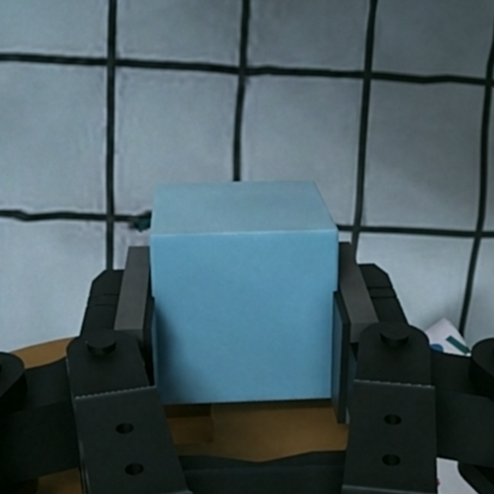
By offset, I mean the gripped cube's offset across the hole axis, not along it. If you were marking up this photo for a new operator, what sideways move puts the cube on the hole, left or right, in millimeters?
Left, 25 mm
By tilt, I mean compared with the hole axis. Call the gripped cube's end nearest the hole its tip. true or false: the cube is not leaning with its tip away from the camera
false
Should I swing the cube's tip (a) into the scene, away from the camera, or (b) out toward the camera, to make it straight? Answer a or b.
b
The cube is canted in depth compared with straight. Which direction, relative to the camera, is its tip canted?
Away from the camera
